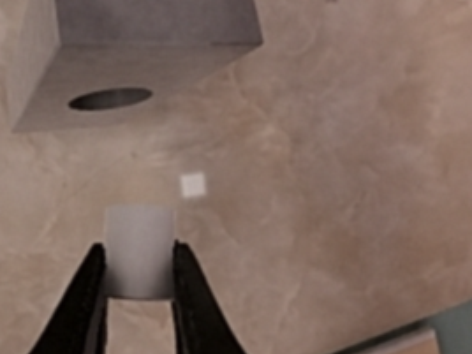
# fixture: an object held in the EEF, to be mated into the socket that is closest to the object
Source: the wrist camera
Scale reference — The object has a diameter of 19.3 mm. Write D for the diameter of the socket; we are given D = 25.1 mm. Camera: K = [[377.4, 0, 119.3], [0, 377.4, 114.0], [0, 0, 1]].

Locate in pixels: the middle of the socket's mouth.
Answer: (110, 100)
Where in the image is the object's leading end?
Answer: (140, 210)
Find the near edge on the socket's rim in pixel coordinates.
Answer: (108, 89)
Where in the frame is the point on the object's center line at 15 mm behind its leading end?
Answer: (138, 269)
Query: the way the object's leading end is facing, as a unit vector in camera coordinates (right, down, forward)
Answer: [0.05, -0.91, 0.40]
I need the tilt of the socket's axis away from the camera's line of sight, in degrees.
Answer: 77
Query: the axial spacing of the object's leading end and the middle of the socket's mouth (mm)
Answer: 32.5
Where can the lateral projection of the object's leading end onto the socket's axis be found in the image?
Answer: (126, 212)
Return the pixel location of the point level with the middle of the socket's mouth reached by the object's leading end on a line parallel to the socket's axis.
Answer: (123, 98)
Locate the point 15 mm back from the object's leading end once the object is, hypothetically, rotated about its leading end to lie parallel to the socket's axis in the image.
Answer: (149, 267)
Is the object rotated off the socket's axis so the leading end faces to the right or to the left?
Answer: Right
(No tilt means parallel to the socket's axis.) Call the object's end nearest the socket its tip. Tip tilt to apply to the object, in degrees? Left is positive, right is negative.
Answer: +11°
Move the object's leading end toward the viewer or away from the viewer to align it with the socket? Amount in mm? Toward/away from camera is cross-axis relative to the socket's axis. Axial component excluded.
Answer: Can't tell exactly from this view: somewhere between 5.0 mm toward and 5.0 mm away. I'd look again from closer, or from another side.
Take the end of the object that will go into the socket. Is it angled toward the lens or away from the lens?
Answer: Away from the lens
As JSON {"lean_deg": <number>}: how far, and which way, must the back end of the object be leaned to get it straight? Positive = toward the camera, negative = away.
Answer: {"lean_deg": -13}
